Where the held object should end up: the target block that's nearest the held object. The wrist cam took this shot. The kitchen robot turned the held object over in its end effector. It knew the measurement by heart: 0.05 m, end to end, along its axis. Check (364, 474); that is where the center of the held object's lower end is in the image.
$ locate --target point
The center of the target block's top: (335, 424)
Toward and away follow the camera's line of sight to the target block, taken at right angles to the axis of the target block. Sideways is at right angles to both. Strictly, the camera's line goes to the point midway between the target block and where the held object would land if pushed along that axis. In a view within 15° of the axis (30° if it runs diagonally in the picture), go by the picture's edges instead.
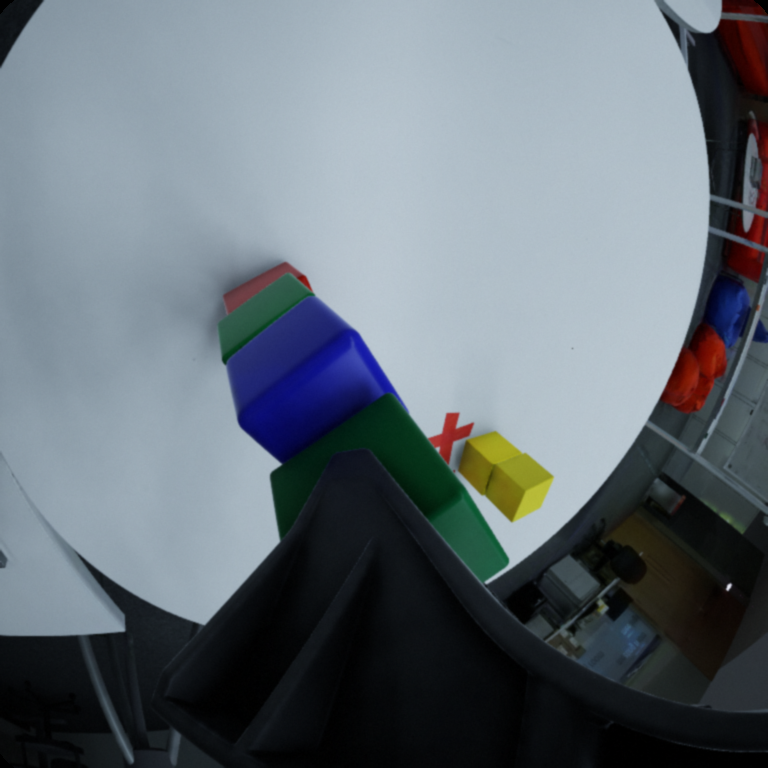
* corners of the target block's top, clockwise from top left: (240, 425), (355, 334), (412, 422), (320, 494)
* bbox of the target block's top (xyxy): [240, 334, 412, 494]
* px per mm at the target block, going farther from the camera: 2.2
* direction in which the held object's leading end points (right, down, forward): [-0.32, -0.43, 0.84]
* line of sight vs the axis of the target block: 40°
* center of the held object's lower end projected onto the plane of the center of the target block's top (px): (354, 459)
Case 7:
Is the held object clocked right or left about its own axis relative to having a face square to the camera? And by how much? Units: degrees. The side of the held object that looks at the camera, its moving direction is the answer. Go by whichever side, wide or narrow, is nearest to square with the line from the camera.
13° left
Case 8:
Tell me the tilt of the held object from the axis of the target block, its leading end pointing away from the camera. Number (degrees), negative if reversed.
6
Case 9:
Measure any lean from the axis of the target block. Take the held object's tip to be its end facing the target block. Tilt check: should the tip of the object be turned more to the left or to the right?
left
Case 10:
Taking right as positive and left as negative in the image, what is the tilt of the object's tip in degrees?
6°
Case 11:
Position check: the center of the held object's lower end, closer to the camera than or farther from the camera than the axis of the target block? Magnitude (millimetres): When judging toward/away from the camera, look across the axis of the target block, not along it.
20 mm farther
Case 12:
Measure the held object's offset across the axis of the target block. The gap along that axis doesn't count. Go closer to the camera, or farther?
Closer.
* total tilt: 9°
